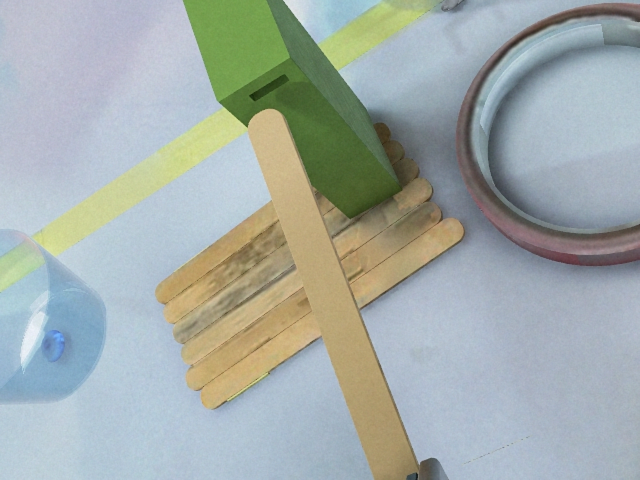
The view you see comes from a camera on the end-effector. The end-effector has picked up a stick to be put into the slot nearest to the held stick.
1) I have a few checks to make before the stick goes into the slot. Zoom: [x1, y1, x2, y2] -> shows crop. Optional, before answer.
[130, 0, 380, 250]
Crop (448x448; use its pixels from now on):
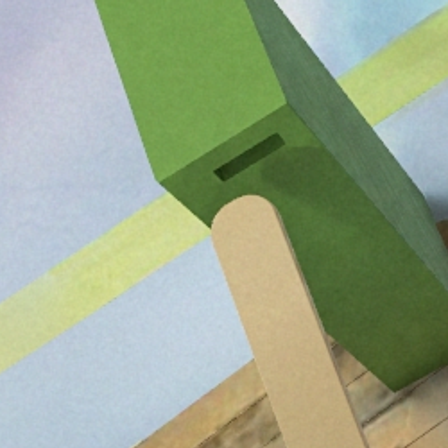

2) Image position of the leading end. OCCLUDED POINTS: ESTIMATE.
[235, 202]

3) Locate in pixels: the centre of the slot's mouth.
[249, 157]

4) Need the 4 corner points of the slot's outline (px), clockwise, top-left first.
[212, 171], [276, 132], [286, 143], [223, 182]

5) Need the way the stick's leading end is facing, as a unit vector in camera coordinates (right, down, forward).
[-0.34, -0.90, 0.28]

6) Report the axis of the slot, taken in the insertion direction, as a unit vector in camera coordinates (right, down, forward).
[-0.32, -0.83, 0.46]

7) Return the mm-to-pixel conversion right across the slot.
7.0

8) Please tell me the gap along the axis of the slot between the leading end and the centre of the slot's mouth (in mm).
13.6 mm

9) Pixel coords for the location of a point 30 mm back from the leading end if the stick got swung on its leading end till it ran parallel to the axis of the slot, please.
[305, 387]

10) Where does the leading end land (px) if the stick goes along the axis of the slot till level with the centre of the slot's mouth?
[208, 127]

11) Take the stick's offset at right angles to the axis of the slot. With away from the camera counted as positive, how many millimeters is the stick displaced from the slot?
-8.9 mm

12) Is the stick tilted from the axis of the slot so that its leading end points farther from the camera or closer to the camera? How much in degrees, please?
Closer, 11 degrees

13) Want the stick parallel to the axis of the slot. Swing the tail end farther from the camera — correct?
No

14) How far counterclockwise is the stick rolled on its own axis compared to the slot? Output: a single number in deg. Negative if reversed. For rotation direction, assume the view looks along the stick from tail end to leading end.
-1
